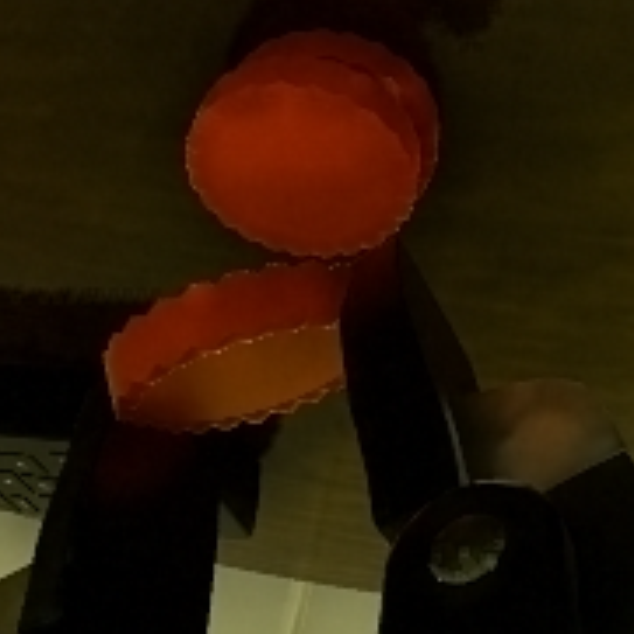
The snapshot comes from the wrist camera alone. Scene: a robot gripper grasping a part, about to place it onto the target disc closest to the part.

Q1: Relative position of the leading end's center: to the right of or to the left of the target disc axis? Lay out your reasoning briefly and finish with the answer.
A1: Leading end at (240, 330), target disc at (298, 180)
Gap along the axis ≈ 25.0 mm
Pushed straight on, it lands at (285, 180)
Its miss has a component of 11.9 px to the left
Scale that way ≈ 7.43 px/mm
Offset = 11.9 / 7.43 = 1.6 mm
So: Left
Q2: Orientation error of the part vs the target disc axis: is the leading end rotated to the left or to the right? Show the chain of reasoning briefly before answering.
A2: Leading end at (240, 330)
10 mm back along its center line: (264, 411)
If it were straight, that would be at (217, 404)
The difference has a component of 47.4 px to the right
At about 9.23 px/mm, that's 47.4 / 9.23 = 5.1 mm
Its rear end leans asin(5.1 / 10) = 31° that way, so its leading end points to the left
So: Left
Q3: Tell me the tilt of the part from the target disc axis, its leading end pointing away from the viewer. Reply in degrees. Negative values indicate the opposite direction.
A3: -8
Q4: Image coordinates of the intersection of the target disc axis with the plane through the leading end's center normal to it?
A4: (254, 331)
